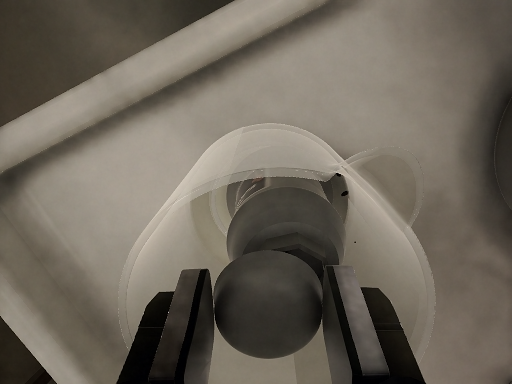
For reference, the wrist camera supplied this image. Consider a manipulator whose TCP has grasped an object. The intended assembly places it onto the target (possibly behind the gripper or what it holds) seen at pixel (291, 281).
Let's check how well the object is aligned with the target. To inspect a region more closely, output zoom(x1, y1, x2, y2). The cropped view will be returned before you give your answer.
zoom(170, 154, 400, 384)
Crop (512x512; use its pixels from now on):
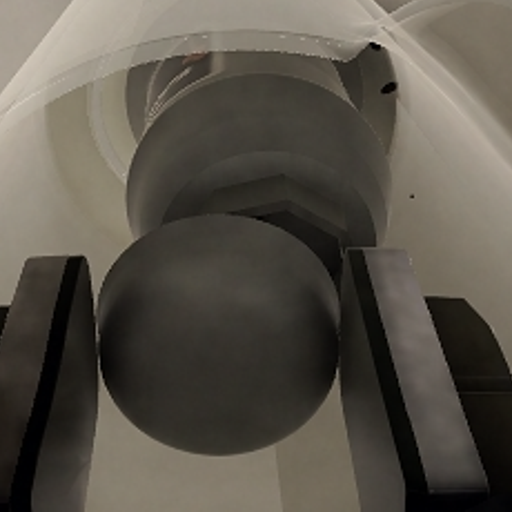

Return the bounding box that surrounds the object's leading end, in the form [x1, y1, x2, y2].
[97, 214, 339, 416]

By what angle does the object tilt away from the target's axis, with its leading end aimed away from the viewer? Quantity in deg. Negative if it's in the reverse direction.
-2.7

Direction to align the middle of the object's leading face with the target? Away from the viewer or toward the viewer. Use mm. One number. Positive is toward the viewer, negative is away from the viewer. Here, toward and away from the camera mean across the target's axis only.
0.5

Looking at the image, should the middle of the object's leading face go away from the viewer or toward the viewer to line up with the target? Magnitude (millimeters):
0.5 mm toward

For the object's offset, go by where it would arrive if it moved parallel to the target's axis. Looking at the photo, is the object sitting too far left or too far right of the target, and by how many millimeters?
Too far left, 7.1 mm

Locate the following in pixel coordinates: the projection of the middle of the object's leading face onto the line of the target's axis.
[275, 311]

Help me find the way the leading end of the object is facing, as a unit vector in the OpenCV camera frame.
[0.01, -0.39, 0.92]

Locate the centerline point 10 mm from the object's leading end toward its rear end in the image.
[218, 373]

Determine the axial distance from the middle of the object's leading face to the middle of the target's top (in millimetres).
6.5

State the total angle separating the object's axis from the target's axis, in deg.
3.0
